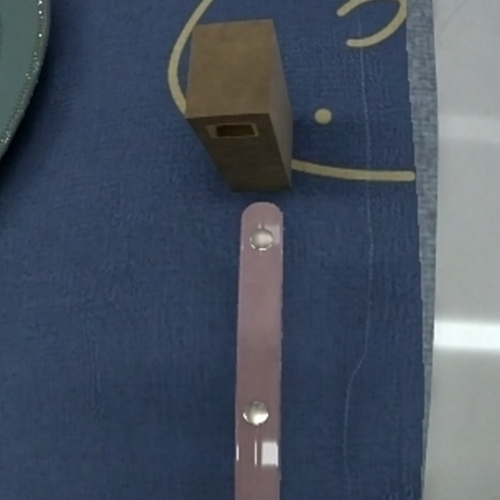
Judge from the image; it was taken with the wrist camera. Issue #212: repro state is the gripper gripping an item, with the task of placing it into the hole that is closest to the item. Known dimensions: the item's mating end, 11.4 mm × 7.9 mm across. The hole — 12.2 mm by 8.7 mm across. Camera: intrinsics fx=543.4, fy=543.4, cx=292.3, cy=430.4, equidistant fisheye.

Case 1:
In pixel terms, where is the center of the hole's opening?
[232, 130]

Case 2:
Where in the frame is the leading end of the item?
[263, 206]

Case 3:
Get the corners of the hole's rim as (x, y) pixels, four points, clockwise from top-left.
[209, 126], [250, 123], [255, 135], [215, 137]

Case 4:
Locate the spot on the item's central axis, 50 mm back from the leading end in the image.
[259, 382]

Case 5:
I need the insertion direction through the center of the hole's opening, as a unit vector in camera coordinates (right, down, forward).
[0.02, -0.99, -0.11]

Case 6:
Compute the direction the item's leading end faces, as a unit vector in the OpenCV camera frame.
[0.01, -1.00, 0.01]

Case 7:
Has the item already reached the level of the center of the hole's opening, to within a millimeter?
no

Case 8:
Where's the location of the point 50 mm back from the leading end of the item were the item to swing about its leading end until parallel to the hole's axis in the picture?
[259, 383]

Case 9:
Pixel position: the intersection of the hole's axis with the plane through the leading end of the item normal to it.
[229, 209]

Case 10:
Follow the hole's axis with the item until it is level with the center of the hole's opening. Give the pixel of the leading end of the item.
[265, 127]

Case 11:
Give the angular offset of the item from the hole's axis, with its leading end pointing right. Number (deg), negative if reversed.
0

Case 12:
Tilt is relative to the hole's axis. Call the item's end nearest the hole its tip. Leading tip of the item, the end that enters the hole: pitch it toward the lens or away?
Toward the lens

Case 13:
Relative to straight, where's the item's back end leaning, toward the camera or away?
It's leaning toward the camera.
